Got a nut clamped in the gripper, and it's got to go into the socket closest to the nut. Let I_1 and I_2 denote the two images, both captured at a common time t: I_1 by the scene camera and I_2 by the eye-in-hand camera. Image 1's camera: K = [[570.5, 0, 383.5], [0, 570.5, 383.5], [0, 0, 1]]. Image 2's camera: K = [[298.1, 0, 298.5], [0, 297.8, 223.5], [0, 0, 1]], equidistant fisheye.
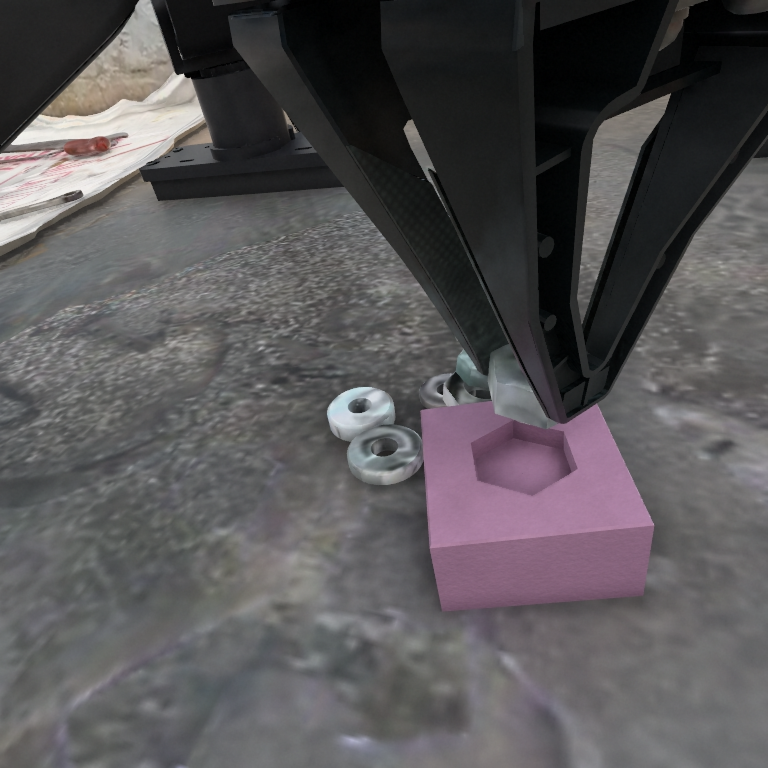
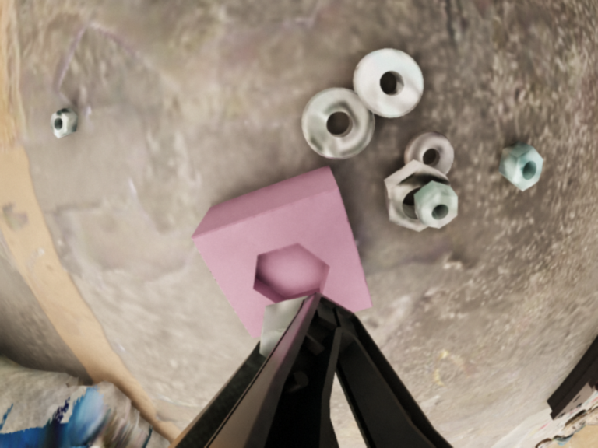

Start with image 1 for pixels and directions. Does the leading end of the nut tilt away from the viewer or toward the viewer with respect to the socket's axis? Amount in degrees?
1° away
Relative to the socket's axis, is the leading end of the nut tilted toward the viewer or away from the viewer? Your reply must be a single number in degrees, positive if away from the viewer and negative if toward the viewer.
+1
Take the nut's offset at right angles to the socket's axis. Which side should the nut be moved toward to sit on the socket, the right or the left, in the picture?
left
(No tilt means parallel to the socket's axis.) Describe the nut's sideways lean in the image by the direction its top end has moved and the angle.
Right, 7°
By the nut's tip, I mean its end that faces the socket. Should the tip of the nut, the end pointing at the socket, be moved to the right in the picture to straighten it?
Yes
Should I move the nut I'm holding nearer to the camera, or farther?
I should move it nearer.
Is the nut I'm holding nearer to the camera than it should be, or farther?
It's farther than it should be.
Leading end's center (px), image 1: (534, 397)
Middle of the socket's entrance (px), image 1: (521, 455)
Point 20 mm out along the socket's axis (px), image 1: (518, 386)
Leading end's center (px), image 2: (298, 321)
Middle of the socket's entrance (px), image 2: (290, 278)
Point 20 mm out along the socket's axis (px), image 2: (289, 324)
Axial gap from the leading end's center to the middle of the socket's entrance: 16 mm
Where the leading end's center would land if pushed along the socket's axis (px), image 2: (298, 285)
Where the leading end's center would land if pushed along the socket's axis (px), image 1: (536, 450)
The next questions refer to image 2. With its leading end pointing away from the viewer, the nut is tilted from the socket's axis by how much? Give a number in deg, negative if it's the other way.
-7
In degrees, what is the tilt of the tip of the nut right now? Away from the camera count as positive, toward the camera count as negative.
-7°
